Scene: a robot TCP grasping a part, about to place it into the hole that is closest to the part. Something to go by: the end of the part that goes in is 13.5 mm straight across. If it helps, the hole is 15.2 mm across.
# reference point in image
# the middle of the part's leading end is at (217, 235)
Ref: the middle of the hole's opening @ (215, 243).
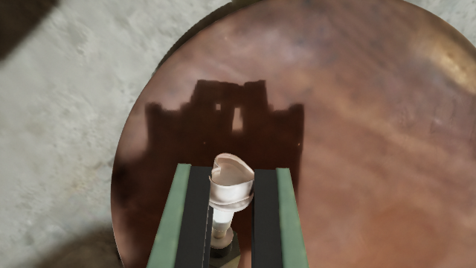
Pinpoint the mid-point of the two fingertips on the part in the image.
(233, 187)
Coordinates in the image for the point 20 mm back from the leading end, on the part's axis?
(223, 208)
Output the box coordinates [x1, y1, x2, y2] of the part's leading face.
[202, 222, 232, 249]
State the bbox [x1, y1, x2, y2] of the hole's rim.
[199, 229, 232, 258]
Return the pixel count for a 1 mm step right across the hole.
2.2
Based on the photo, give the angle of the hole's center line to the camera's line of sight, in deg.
38°
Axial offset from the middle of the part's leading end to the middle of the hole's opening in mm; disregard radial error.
5.5 mm
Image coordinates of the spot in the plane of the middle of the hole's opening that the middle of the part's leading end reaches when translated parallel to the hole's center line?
(216, 243)
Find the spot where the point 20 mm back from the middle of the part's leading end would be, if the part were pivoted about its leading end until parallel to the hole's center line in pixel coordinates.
(224, 203)
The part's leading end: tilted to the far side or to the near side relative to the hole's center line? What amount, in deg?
Far side, 7°
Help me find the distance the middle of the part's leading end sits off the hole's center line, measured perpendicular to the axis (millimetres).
0.1 mm
